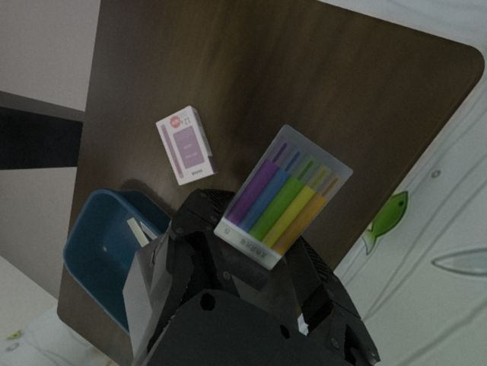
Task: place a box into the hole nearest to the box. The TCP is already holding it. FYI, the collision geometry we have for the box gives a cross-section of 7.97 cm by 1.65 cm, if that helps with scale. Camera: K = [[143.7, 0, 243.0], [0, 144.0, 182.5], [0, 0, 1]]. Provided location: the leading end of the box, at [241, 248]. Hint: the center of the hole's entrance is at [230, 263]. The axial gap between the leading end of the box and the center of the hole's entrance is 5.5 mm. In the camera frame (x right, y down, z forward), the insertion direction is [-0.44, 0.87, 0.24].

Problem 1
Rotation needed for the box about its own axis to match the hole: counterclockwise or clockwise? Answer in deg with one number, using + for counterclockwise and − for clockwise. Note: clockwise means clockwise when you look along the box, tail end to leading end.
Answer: -7
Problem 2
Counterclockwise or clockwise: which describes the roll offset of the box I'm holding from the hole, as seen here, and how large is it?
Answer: Counterclockwise, 7°.
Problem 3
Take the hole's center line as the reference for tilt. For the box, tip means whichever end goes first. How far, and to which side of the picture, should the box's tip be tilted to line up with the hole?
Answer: 7° to the right
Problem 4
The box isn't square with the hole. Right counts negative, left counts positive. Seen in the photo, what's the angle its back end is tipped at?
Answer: -7°
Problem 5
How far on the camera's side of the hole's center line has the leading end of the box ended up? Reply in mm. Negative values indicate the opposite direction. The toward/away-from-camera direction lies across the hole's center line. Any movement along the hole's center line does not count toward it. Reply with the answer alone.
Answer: -22.5
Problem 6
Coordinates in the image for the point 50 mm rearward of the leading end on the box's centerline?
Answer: [266, 214]
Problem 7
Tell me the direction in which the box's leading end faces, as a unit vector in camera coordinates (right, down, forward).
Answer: [-0.55, 0.81, 0.19]
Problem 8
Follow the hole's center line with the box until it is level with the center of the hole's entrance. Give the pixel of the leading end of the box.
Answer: [239, 251]
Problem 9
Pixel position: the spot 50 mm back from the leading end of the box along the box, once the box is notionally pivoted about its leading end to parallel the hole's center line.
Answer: [261, 213]
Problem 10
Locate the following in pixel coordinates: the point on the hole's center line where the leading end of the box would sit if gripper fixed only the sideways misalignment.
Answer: [232, 259]
